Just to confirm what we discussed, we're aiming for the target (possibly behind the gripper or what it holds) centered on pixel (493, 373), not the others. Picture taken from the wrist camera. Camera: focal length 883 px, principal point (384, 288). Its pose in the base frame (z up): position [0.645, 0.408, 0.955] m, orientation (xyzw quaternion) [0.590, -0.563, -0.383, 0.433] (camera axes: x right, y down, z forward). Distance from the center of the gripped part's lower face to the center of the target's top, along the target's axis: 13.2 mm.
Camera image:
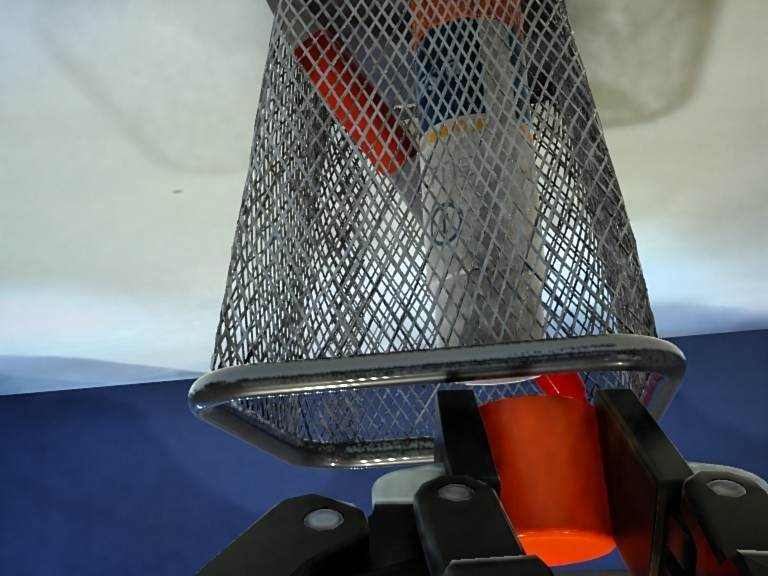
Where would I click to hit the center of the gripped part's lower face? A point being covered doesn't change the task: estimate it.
(527, 420)

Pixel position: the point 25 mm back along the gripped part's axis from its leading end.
(542, 551)

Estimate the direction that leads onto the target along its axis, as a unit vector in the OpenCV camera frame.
[-0.04, -0.94, 0.33]

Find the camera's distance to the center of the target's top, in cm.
19.2 cm

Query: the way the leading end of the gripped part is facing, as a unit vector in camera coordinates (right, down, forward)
[-0.02, -0.87, 0.49]

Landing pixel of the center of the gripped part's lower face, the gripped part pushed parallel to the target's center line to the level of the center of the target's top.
(521, 355)

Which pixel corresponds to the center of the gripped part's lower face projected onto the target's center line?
(498, 434)

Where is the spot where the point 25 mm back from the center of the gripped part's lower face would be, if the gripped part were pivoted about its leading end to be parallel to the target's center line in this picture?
(539, 554)

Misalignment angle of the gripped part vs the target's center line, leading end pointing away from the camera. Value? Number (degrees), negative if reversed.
10

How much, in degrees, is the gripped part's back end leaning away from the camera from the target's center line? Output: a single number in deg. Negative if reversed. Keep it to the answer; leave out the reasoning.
-10

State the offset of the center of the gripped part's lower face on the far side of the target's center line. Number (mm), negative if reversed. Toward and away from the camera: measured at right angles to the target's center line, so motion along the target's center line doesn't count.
-13

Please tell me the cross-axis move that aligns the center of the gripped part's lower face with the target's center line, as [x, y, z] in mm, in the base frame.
[-14.4, 3.0, 0.0]

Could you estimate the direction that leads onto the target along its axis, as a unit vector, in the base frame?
[0.00, 0.00, -1.00]

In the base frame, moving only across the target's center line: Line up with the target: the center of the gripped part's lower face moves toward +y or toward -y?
+y

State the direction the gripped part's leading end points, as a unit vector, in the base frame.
[-0.17, -0.02, -0.98]

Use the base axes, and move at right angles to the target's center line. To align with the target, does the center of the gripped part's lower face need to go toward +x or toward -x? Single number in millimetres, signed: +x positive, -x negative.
-14

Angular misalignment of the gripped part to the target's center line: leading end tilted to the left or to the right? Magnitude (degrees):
left, 1 degree
